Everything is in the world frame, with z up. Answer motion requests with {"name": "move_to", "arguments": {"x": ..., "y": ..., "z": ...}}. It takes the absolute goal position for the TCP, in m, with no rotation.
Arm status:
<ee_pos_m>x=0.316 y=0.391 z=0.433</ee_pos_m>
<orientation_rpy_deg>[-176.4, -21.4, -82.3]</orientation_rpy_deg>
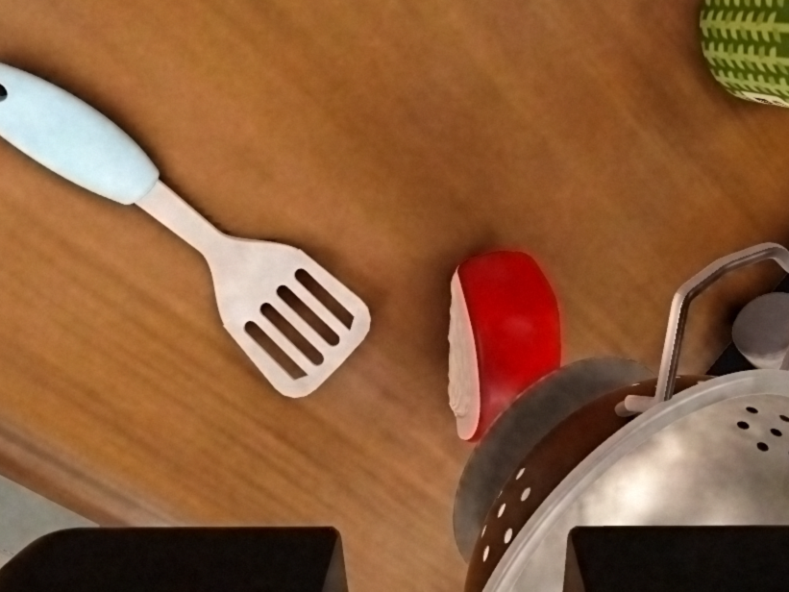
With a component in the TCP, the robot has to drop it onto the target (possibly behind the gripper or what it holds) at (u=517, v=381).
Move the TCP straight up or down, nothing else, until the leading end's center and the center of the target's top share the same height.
{"name": "move_to", "arguments": {"x": 0.316, "y": 0.391, "z": 0.394}}
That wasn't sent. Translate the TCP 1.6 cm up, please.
{"name": "move_to", "arguments": {"x": 0.316, "y": 0.391, "z": 0.449}}
